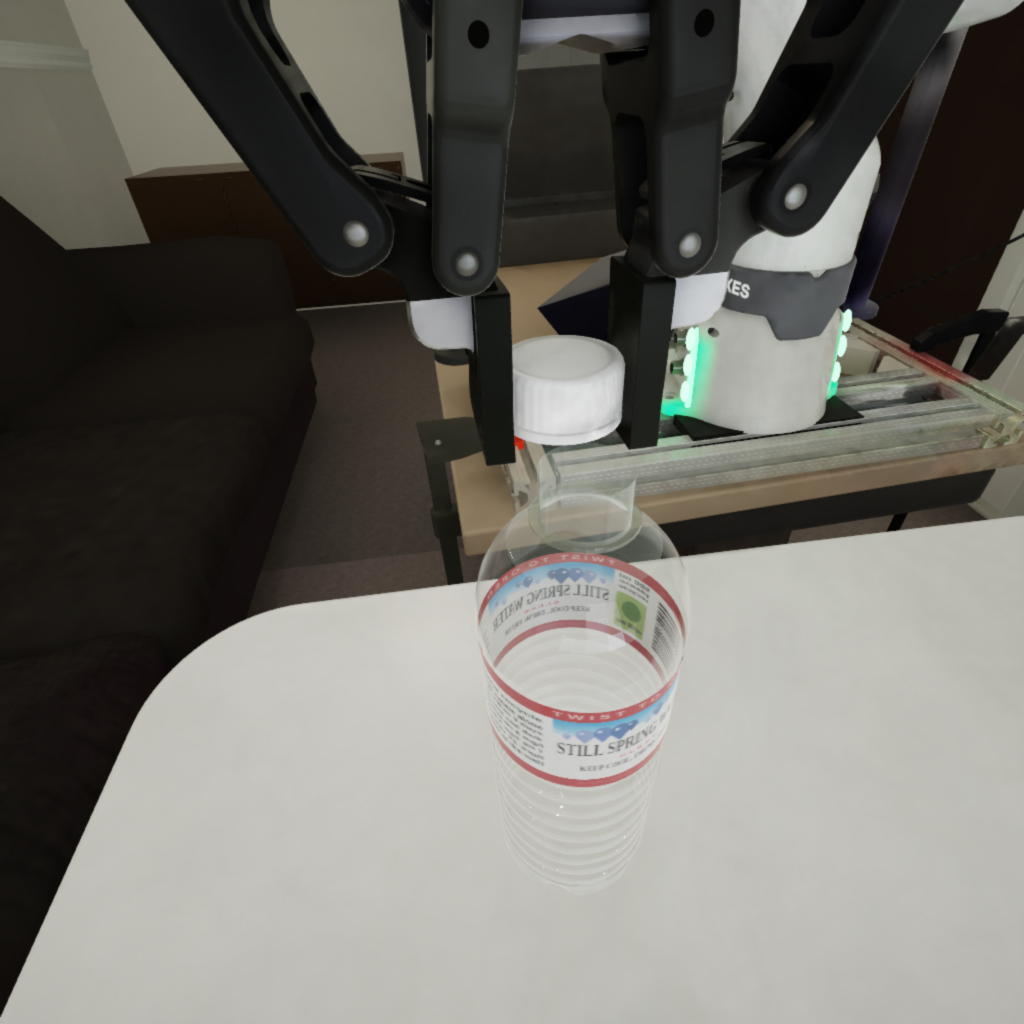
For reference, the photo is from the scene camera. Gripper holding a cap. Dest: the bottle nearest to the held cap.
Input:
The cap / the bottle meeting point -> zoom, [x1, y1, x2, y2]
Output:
[460, 270, 810, 620]
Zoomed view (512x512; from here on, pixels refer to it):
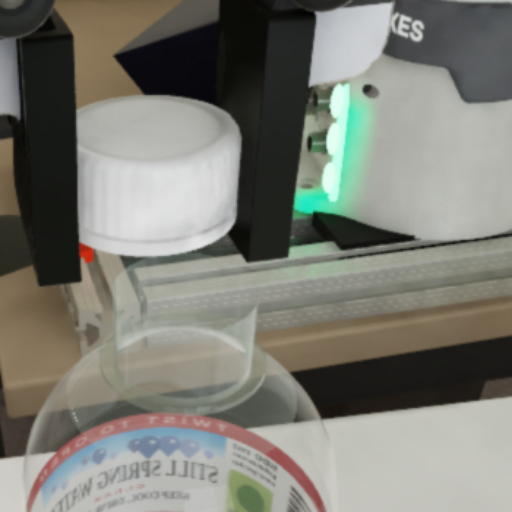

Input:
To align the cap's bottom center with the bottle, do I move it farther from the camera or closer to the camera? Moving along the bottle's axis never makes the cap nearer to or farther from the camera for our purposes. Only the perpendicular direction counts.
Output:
Closer

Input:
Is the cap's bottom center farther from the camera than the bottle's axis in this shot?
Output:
Yes

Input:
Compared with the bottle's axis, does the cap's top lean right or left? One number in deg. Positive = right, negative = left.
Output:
0

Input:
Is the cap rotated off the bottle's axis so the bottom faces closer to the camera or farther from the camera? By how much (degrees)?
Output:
0°

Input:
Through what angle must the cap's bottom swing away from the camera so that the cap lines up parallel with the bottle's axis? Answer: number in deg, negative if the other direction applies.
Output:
0

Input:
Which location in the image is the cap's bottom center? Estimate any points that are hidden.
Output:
[147, 211]

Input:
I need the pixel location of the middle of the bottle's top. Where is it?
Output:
[182, 354]

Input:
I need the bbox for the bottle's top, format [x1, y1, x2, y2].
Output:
[99, 306, 266, 409]

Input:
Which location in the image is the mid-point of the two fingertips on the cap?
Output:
[147, 240]

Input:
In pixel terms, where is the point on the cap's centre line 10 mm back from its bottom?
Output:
[148, 154]

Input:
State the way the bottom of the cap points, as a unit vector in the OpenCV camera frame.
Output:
[0.04, 0.78, 0.62]

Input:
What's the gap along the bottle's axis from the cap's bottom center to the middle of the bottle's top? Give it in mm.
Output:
26 mm

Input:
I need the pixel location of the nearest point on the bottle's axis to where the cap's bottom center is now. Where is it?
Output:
[188, 222]

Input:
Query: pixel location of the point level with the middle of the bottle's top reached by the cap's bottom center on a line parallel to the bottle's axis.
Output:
[146, 340]
